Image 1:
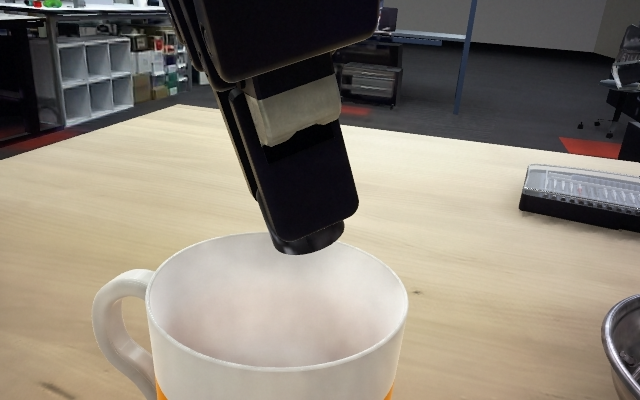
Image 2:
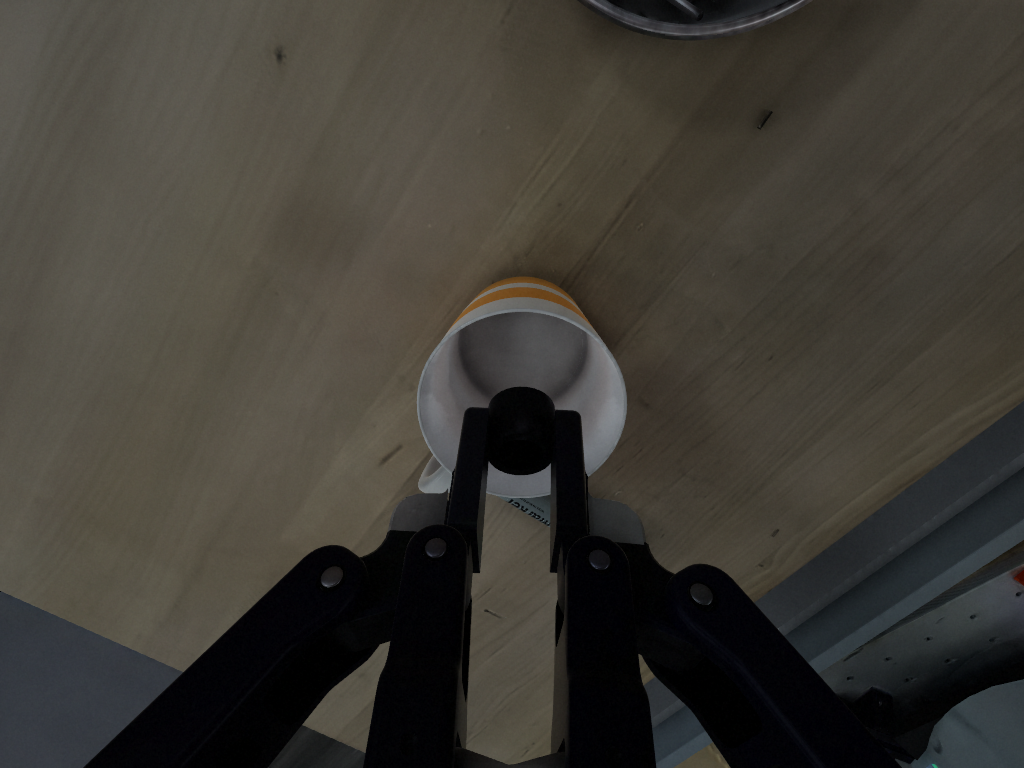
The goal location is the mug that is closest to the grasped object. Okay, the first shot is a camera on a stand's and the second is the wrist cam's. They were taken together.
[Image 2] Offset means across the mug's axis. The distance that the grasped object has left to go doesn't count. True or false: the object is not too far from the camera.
True
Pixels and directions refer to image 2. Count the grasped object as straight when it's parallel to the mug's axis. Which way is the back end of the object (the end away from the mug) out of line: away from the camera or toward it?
Away from the camera
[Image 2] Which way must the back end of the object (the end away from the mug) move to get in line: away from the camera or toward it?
Toward it
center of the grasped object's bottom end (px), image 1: x=308, y=233
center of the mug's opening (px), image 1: x=280, y=285
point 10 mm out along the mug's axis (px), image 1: x=281, y=253
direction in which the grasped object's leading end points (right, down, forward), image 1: [0.25, 0.86, 0.45]
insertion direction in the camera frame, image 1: [-0.07, 0.93, 0.36]
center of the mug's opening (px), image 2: x=521, y=411
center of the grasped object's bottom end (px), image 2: x=521, y=411
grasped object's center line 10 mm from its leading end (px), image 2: x=520, y=435
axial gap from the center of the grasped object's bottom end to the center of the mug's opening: 15.3 mm
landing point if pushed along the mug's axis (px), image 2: x=521, y=391
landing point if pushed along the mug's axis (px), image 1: x=305, y=281
